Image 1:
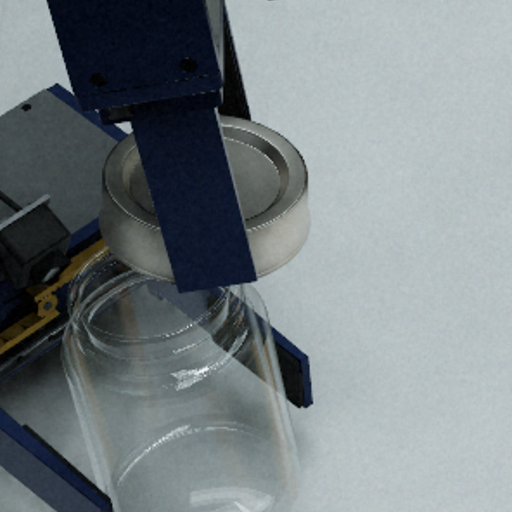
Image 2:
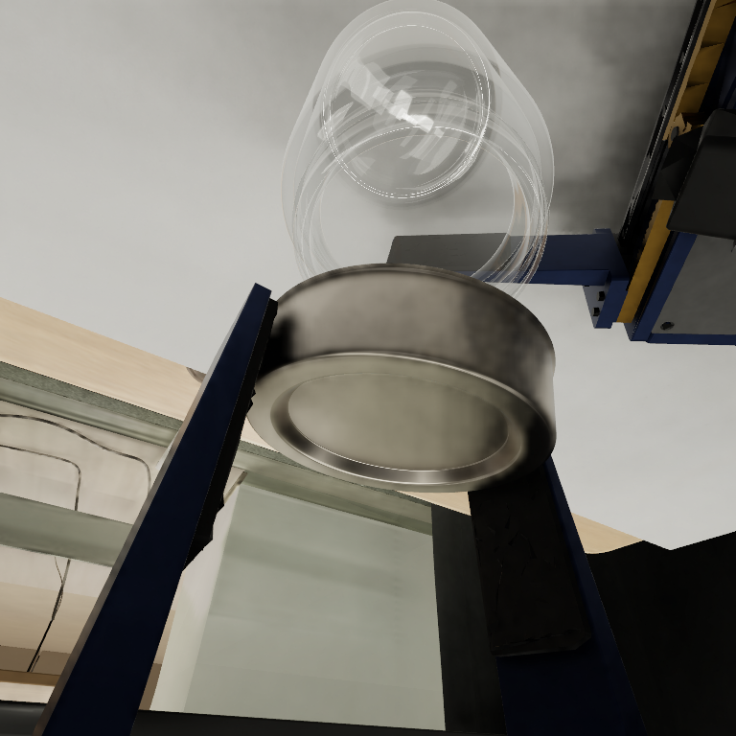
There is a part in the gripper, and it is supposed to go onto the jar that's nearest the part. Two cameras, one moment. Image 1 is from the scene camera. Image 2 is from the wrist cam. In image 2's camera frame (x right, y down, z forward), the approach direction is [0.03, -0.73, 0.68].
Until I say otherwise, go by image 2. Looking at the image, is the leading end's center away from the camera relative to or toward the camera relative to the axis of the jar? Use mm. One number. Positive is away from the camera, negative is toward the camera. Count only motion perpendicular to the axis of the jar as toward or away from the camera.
23.7

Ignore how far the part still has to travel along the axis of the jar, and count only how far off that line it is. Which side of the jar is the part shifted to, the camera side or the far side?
The far side, 23.7 mm.

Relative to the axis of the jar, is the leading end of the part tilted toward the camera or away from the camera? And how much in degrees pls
8 degrees toward

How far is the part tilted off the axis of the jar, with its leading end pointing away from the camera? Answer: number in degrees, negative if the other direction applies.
-8

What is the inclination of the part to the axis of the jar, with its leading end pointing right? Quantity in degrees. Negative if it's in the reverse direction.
7

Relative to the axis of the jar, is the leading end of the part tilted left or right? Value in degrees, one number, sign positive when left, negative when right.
-7
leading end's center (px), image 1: [204, 220]
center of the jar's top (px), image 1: [151, 282]
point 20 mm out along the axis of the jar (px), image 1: [139, 238]
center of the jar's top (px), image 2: [417, 256]
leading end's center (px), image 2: [401, 370]
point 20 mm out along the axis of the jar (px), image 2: [421, 308]
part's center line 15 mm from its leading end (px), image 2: [395, 421]
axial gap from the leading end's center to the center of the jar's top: 15.7 mm
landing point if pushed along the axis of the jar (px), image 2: [400, 329]
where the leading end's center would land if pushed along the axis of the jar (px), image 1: [212, 254]

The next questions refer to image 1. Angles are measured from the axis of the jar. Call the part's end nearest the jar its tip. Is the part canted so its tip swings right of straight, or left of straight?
Left

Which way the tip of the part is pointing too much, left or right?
It points too much to the left.
